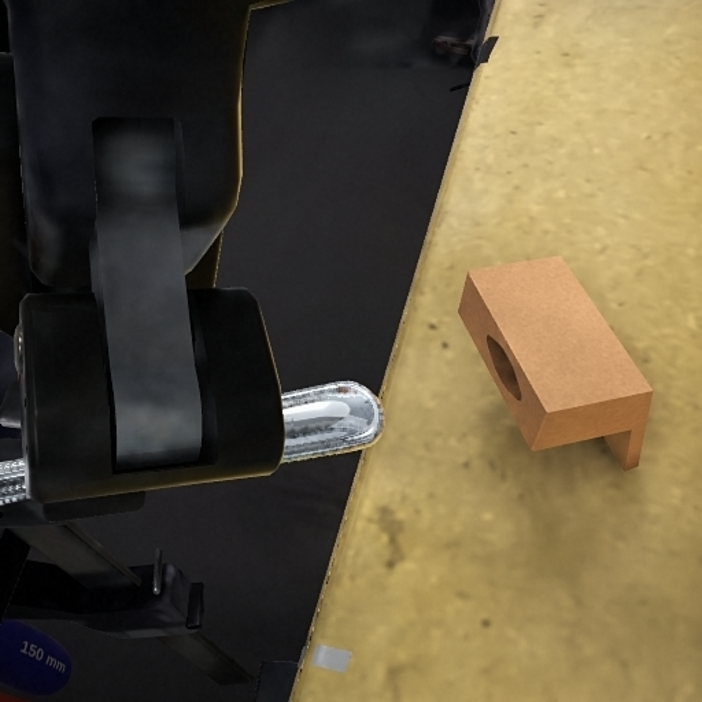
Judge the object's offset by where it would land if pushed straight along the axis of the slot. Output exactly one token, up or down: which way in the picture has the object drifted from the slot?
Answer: down
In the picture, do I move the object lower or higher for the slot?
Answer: Move it higher in the picture.
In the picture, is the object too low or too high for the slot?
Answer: It's too low in the picture.
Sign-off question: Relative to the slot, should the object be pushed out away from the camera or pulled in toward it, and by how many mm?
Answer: In toward the camera, 5 mm
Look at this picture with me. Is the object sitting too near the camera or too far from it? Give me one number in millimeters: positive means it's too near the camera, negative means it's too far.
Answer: -5 mm
